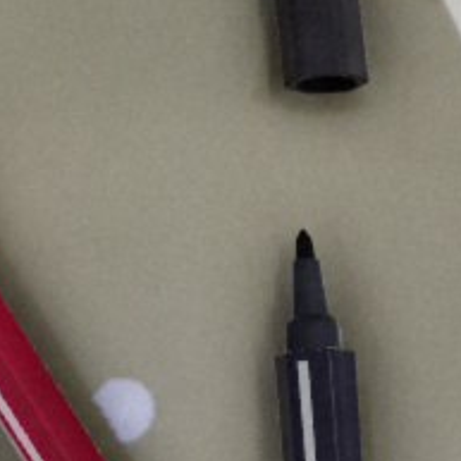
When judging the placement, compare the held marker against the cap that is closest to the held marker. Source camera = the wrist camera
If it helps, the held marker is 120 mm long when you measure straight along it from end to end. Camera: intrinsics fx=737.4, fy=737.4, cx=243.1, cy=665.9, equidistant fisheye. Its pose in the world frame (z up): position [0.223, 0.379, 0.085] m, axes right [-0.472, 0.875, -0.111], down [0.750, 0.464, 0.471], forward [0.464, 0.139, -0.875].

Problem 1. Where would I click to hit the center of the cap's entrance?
[326, 84]
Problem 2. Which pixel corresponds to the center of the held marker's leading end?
[302, 229]
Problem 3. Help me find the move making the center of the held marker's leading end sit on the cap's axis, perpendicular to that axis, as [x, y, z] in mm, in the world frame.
[-2.8, 4.2, -0.4]
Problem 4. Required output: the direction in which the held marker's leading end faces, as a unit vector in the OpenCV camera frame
[-0.09, -0.93, -0.34]
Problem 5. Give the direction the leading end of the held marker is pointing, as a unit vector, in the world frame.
[-0.82, -0.56, -0.13]
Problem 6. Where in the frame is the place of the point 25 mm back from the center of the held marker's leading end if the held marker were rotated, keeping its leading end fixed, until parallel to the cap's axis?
[315, 403]
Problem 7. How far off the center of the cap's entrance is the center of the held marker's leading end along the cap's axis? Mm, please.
21.3 mm
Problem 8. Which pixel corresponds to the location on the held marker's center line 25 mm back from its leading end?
[318, 405]
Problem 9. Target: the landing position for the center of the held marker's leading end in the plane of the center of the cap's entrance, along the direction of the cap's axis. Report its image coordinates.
[288, 86]
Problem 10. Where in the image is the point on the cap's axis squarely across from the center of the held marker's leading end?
[339, 227]
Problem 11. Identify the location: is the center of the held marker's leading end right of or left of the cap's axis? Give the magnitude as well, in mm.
Left, 5.1 mm
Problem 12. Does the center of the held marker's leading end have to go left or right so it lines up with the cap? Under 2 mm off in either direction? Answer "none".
Right
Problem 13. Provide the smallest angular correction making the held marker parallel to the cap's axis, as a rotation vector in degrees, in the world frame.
[-4, 6, -1]
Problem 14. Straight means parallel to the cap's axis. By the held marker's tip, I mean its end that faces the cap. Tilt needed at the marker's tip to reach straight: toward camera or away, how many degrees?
Toward, 8°
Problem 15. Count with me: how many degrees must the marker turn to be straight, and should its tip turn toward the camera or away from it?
8 degrees, toward the camera.
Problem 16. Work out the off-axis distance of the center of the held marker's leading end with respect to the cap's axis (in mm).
5.1 mm
